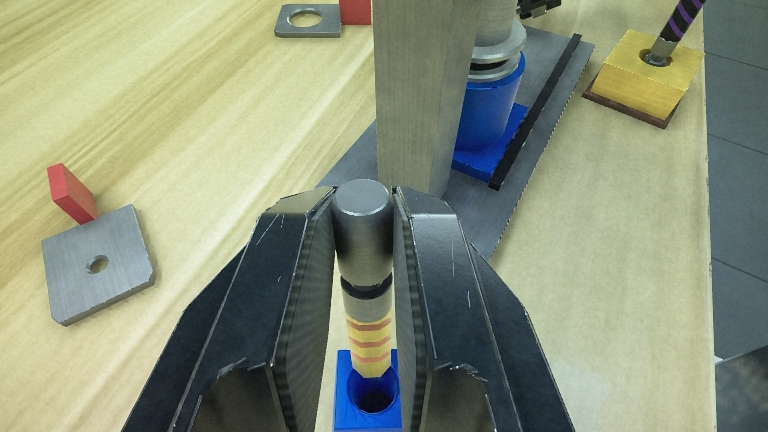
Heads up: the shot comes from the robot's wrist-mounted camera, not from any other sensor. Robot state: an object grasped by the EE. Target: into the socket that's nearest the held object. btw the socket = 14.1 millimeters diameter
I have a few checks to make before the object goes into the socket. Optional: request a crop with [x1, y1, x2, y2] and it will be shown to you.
[260, 242, 450, 432]
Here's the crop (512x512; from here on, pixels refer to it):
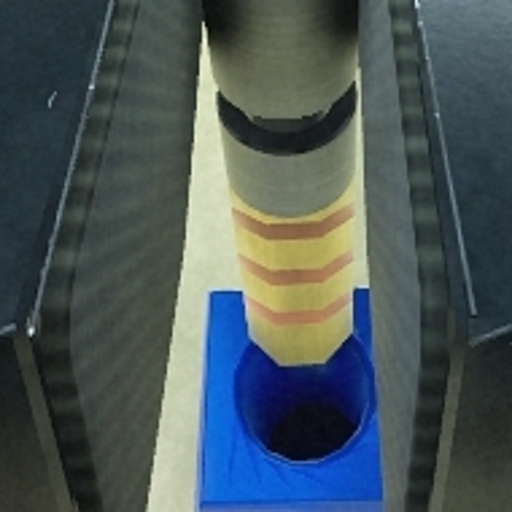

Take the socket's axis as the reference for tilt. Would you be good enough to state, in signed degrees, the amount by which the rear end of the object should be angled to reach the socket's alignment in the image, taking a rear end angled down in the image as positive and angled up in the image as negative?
+10°
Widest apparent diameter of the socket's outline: 143 px
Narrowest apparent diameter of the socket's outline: 133 px
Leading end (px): [300, 315]

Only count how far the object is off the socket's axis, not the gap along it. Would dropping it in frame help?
Yes
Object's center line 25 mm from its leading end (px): [293, 196]
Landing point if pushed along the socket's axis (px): [301, 324]
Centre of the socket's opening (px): [304, 389]

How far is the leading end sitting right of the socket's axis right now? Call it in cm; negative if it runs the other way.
0.0
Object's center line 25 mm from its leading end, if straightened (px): [290, 241]
